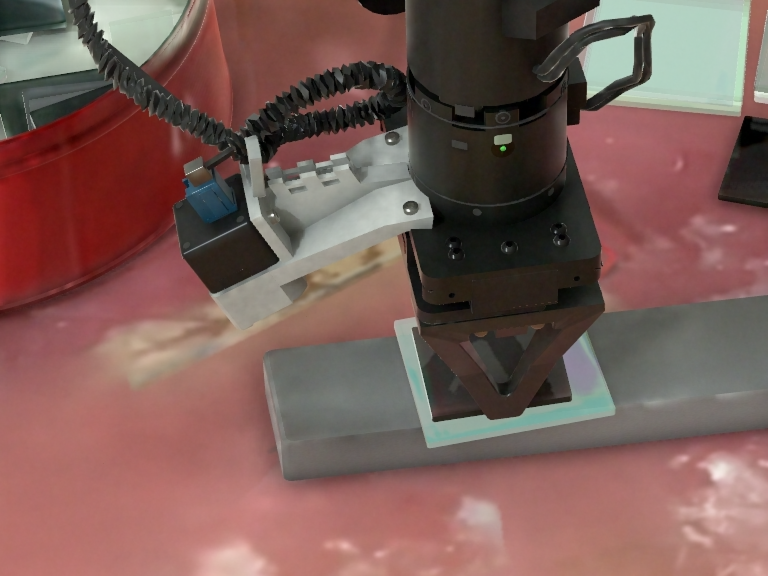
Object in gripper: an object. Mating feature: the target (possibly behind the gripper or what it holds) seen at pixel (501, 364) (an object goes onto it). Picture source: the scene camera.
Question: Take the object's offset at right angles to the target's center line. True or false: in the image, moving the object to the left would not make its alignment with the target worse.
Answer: False
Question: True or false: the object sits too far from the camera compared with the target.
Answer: False
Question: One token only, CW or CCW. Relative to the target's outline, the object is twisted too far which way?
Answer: CW
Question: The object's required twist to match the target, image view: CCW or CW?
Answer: CCW
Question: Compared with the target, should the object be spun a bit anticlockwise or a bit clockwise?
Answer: anticlockwise
